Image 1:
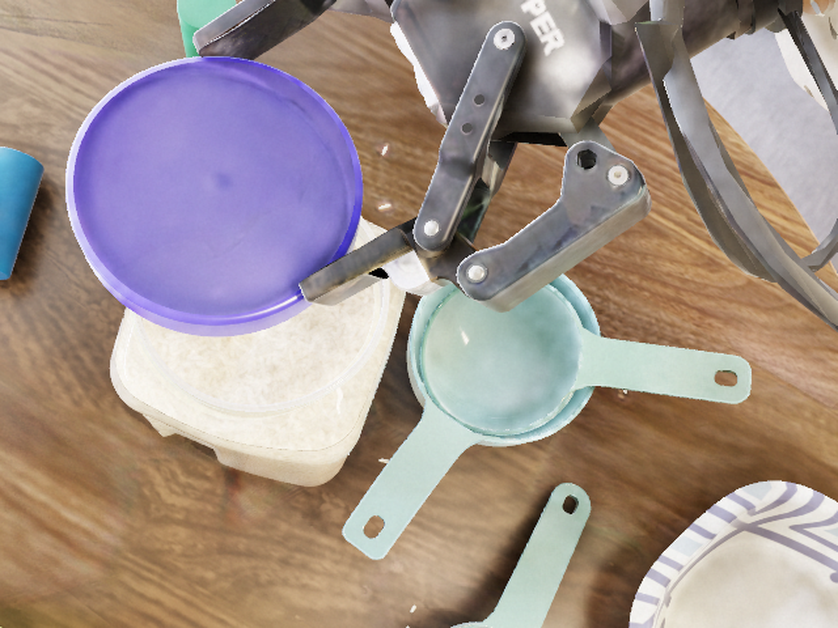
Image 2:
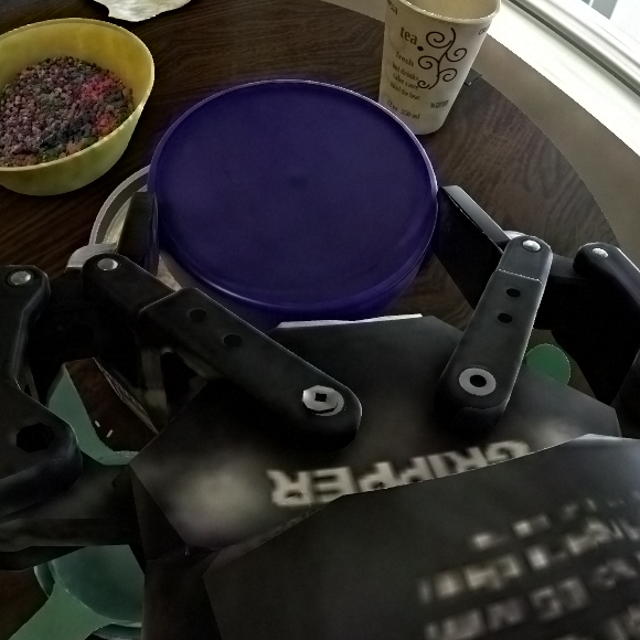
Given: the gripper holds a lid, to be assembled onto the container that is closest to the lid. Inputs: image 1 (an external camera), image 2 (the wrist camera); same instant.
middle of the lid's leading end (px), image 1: (220, 200)

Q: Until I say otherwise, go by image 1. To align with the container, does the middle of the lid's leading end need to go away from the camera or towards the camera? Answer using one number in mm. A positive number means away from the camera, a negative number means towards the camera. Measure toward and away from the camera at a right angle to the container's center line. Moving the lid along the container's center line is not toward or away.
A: -27

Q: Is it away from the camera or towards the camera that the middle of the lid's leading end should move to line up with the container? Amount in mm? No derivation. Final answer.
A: 27 mm towards
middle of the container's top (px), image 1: (262, 285)
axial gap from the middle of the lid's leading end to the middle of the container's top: 15 mm
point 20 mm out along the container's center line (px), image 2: (208, 206)
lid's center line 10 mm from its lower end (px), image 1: (218, 188)
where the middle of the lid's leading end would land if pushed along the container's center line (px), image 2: (289, 230)
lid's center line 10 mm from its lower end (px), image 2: (295, 186)
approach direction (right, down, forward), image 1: [-0.13, 0.26, 0.96]
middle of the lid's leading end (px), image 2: (293, 204)
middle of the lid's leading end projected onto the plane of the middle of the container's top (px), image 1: (223, 217)

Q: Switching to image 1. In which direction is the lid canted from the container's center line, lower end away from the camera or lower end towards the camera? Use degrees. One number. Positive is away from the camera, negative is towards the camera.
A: -0.2

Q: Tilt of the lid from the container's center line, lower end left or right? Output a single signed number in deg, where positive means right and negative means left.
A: -1.1

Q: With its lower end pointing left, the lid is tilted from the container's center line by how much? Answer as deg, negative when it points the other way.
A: 1.1
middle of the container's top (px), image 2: (210, 240)
